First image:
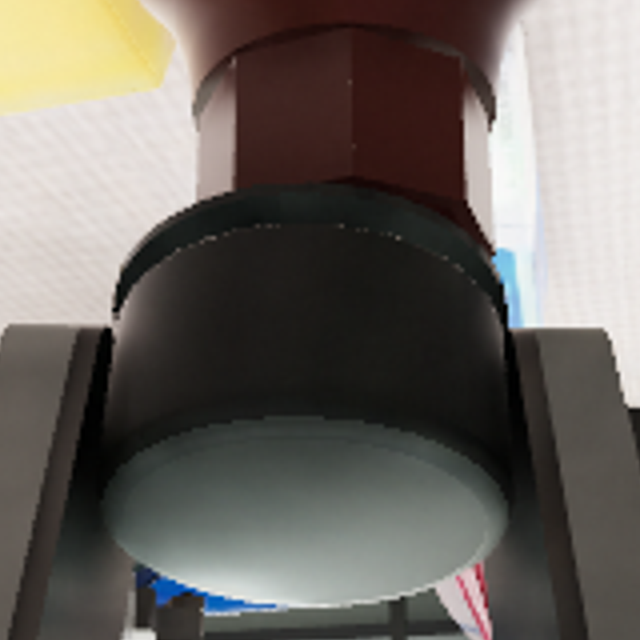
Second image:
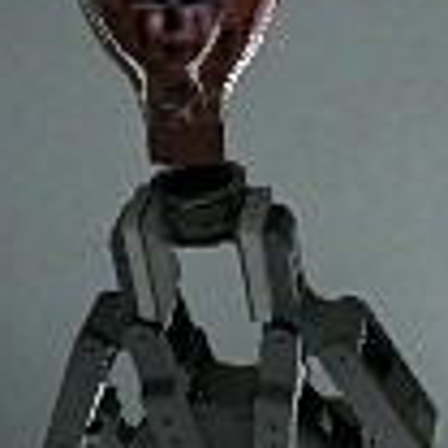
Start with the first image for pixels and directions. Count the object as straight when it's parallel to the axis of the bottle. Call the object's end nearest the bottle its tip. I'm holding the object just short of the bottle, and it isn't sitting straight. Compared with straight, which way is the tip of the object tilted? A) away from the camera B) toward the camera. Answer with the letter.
A

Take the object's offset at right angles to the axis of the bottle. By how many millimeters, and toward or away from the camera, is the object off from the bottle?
1.9 mm toward the camera.

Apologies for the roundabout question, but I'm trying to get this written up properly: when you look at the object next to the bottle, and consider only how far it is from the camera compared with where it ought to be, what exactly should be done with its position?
Move it farther from the camera

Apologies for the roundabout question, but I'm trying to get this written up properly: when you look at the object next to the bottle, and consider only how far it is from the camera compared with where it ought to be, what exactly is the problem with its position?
It's too close to the camera

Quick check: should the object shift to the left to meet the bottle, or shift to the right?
It should shift to the right.
